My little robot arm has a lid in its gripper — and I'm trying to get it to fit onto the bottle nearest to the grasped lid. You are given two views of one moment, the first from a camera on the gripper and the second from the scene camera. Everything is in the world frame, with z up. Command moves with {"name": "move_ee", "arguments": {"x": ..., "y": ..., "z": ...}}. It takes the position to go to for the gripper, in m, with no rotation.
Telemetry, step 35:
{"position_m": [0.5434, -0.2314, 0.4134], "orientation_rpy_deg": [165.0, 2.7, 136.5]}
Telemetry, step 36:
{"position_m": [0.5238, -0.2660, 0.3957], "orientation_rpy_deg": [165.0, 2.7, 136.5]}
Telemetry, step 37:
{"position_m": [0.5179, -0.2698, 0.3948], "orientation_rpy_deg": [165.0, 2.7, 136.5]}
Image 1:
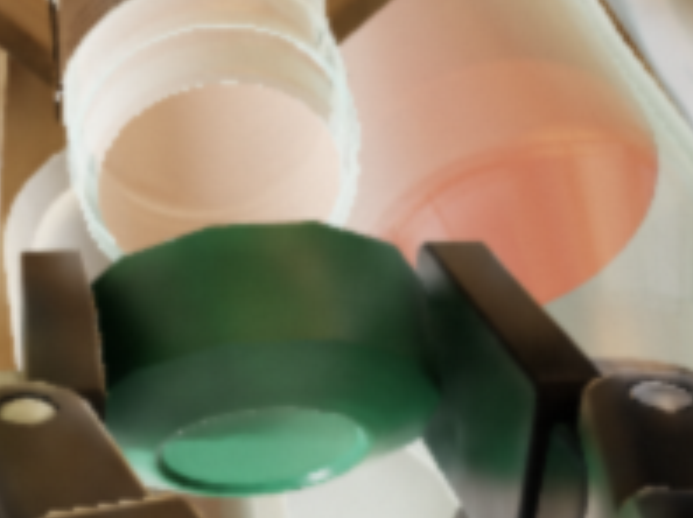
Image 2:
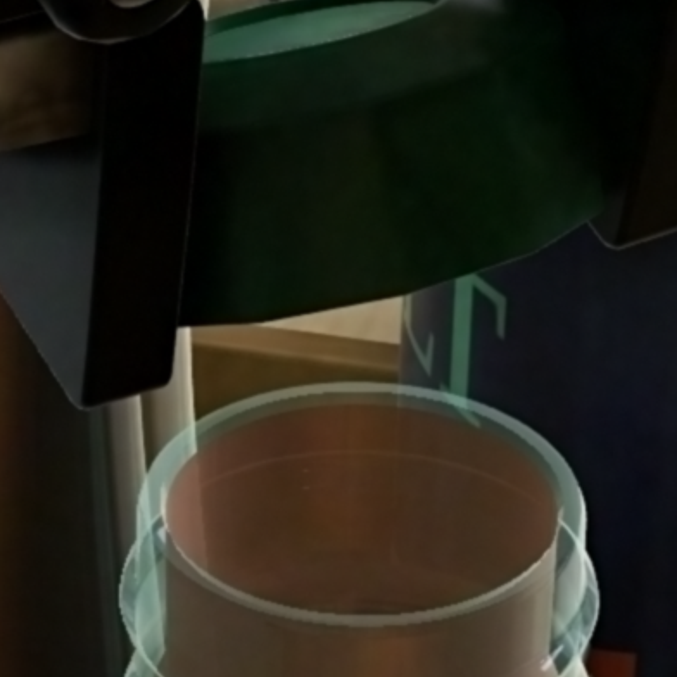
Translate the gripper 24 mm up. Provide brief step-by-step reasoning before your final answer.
Now at [0.5179, -0.2698, 0.3948]
Move by [0.0000, 0.0000, 0.0240]
x: 0.5179 + 0.0000 = 0.5179
y: -0.2698 + 0.0000 = -0.2698
z: 0.3948 + 0.0240 = 0.4188
Answer: {"name": "move_ee", "arguments": {"x": 0.5179, "y": -0.2698, "z": 0.4188}}
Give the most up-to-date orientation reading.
[165.0, 2.7, 136.5]
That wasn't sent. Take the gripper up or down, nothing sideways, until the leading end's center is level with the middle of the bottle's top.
{"name": "move_ee", "arguments": {"x": 0.5179, "y": -0.2698, "z": 0.3736}}
